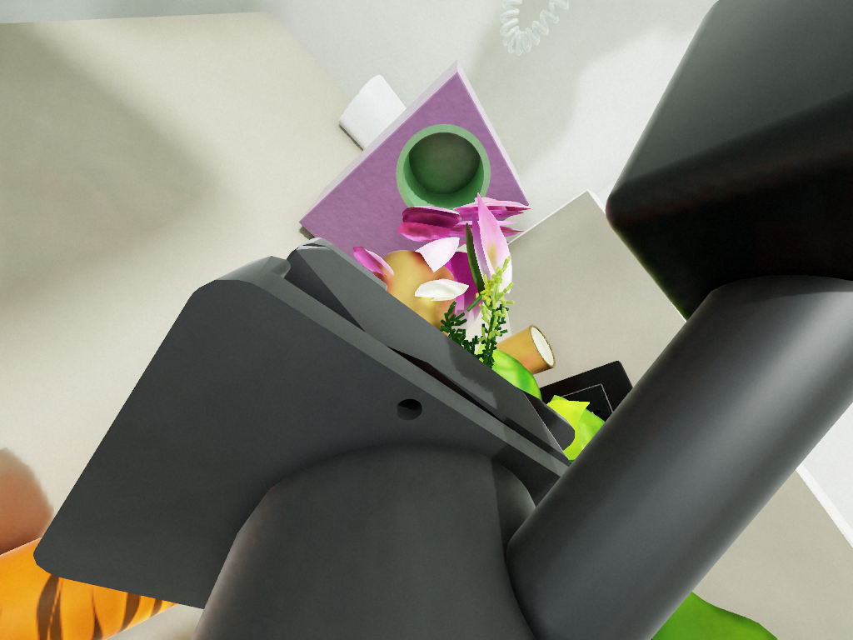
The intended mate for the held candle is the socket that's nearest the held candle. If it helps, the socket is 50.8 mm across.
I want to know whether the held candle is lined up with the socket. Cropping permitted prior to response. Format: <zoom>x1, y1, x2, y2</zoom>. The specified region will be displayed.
<zoom>270, 10, 610, 350</zoom>
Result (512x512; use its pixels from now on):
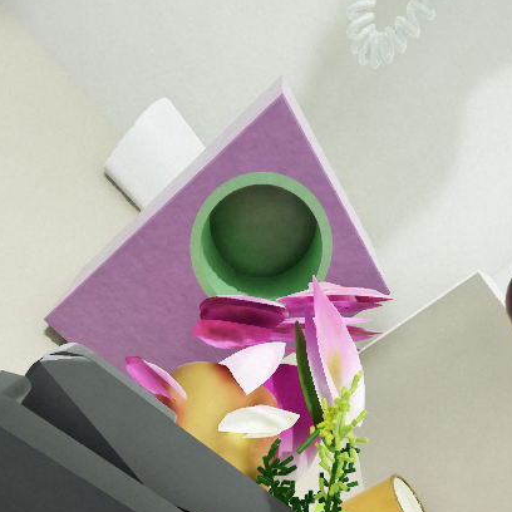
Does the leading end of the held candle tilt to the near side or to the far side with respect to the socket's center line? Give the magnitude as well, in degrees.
near side, 11 degrees
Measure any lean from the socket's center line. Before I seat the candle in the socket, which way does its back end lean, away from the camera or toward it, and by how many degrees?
Away from the camera, by 11 degrees.
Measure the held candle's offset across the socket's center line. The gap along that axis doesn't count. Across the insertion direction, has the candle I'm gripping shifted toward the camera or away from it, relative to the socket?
It has shifted away from the camera.
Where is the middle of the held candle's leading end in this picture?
(224, 409)
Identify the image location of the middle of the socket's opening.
(260, 254)
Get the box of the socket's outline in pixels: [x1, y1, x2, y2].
[199, 184, 322, 312]
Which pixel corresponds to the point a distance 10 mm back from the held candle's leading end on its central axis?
(214, 430)
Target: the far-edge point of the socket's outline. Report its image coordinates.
(252, 312)
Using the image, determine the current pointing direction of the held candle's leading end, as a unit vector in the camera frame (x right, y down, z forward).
[0.32, -0.78, 0.53]
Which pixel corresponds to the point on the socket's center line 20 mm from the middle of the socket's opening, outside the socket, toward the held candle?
(258, 274)
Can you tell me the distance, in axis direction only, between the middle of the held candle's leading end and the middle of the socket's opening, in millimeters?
66.5 mm
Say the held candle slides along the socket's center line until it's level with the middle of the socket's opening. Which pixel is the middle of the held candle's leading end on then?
(237, 319)
